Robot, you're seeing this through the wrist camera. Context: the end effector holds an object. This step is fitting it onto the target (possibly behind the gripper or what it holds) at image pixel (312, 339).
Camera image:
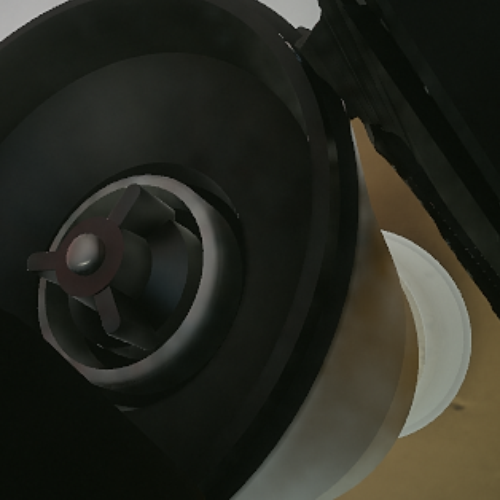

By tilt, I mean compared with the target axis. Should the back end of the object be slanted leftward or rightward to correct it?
It should be slanted rightward.

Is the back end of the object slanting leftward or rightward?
It slants leftward.

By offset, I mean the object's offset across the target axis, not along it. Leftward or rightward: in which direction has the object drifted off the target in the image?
Leftward

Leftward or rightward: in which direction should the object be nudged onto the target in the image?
Rightward

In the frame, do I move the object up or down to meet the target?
up

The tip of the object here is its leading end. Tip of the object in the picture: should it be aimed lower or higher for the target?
higher

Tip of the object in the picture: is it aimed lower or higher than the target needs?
lower
